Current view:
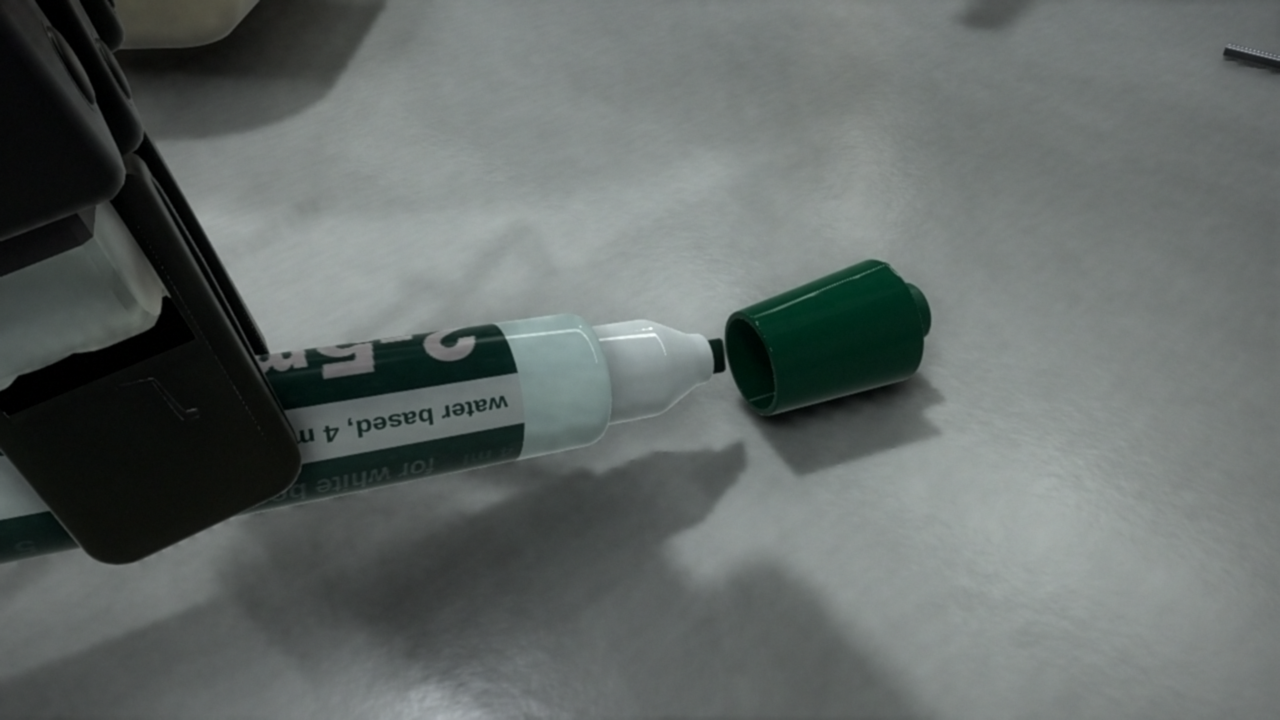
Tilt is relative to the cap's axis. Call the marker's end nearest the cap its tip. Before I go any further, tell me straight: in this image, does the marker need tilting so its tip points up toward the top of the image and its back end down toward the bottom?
Yes
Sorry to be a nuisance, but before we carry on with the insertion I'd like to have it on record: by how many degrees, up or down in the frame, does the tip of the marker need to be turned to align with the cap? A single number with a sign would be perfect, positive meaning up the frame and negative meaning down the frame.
+7.1°
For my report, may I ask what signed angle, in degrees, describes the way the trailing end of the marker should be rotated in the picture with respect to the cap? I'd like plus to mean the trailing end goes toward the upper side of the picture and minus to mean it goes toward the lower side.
-7.1°
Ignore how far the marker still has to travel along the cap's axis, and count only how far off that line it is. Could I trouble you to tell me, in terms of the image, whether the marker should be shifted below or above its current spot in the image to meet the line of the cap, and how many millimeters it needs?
Below, 2 mm
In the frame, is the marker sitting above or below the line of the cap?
Above
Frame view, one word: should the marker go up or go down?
down
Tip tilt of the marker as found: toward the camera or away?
As found, the tip is tilted 6.1° away from the camera.
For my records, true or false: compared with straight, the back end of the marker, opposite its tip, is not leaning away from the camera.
True
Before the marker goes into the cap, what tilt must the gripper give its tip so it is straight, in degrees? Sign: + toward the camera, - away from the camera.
+6.1°
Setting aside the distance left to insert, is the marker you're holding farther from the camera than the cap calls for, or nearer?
Nearer
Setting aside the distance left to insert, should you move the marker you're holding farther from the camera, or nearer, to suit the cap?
Farther
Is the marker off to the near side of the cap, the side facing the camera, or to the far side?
near
